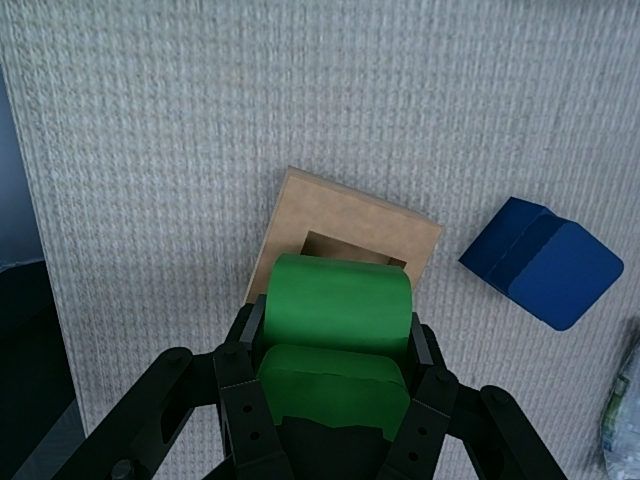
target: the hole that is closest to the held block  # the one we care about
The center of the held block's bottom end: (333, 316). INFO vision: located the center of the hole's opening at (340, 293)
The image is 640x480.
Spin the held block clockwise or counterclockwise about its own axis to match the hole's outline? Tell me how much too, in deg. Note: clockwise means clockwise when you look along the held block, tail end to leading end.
clockwise, 13°

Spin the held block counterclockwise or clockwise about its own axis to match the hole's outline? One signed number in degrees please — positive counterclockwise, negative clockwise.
-13

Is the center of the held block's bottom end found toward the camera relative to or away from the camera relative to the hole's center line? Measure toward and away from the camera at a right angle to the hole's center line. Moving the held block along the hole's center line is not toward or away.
toward

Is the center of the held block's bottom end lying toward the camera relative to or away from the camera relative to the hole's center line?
toward

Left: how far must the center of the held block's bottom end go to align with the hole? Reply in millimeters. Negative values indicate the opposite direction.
-7

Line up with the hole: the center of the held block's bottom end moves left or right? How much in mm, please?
right, 7 mm

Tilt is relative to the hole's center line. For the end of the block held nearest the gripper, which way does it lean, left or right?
left

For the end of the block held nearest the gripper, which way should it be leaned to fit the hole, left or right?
right

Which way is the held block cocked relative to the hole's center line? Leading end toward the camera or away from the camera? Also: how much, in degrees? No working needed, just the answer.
away, 11°

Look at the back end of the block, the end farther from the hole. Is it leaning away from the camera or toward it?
Toward it

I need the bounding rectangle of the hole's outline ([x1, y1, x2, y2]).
[274, 230, 407, 348]

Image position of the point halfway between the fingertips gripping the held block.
(335, 319)

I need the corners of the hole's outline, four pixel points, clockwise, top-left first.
(308, 230), (407, 262), (367, 348), (274, 323)

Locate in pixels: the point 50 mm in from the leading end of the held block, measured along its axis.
(334, 361)

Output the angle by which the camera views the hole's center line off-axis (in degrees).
28°

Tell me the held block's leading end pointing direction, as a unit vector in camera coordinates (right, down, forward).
[0.04, -0.14, 0.99]

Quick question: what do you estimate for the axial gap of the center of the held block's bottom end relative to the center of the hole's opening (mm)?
36 mm

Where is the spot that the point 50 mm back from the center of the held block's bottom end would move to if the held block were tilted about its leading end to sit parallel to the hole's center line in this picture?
(349, 379)

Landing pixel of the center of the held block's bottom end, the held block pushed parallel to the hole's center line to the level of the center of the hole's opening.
(326, 287)
